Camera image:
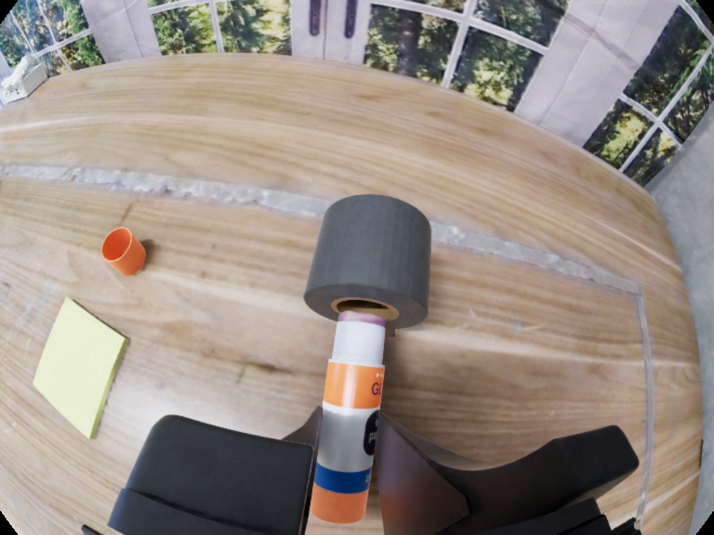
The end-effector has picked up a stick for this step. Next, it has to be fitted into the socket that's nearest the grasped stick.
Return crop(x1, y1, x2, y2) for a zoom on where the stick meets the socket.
crop(190, 240, 480, 530)
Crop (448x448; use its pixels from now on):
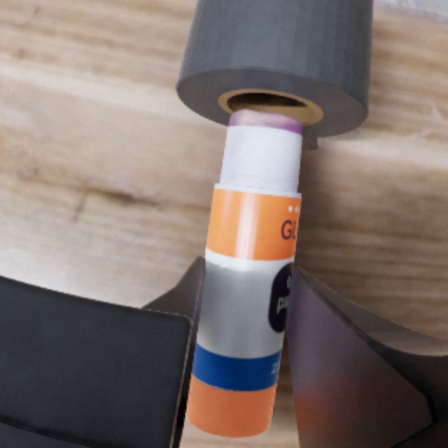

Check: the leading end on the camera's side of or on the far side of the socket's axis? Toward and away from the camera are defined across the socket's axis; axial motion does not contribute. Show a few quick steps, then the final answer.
Leading end at (266, 115), socket at (270, 109)
Gap along the axis ≈ 1.0 mm
Pushed straight in, it lands at (267, 113)
Its miss has a component of 3.7 px away from the camera
Scale that way ≈ 1.0 px/mm
Offset = 3.7 / 1.0 = 3.7 mm
Answer: Far side

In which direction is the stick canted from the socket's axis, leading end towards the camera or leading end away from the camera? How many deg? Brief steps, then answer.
If it were straight, the stick would be seen about 72° from end-on
It's seen about 79° from end-on
Its rear end leans 79 - 72 = 7° away from the camera, so its leading end points towards the camera
Answer: 7 deg towards
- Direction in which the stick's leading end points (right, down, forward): [0.12, -0.93, 0.34]
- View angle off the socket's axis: 71 deg
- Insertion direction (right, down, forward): [0.15, -0.88, 0.46]
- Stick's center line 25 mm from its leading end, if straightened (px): (255, 190)
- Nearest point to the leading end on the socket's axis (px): (270, 112)
